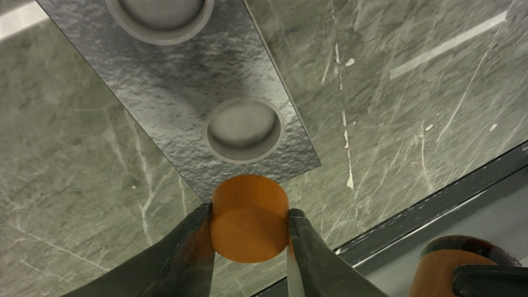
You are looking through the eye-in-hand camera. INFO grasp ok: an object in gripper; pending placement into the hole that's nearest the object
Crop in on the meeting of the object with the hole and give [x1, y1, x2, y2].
[160, 90, 360, 290]
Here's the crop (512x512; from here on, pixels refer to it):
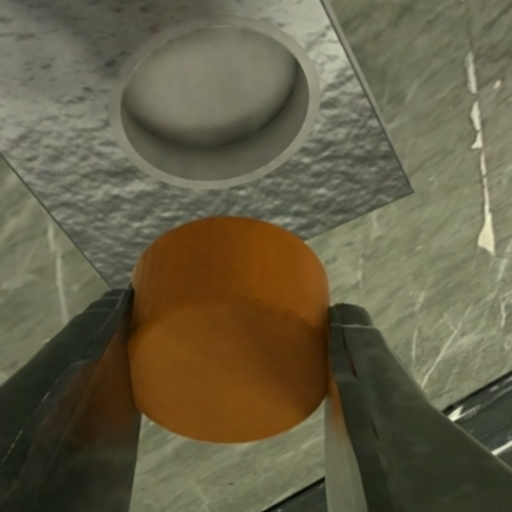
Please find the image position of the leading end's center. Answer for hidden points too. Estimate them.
[229, 295]
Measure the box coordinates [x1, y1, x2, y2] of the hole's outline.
[120, 25, 308, 181]
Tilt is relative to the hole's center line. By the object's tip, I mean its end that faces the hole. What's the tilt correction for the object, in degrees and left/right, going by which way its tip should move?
8.2° left
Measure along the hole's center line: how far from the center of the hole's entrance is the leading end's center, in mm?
35 mm
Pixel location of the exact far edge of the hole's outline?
[229, 178]
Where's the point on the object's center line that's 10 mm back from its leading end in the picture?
[228, 346]
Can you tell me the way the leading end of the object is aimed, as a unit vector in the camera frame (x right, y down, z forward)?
[-0.01, -0.56, 0.83]
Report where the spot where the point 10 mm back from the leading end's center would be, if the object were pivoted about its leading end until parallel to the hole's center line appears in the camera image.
[239, 349]
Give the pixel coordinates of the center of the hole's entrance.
[216, 107]
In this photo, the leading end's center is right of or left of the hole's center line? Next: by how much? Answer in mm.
4 mm left
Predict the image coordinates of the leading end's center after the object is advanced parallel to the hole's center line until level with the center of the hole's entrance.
[201, 144]
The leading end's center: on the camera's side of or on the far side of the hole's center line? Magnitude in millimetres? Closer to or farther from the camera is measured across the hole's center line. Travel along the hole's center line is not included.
7 mm to the far side
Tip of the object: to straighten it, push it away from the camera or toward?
Toward
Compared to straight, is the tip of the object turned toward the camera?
No
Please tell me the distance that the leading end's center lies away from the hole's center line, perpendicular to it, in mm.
8
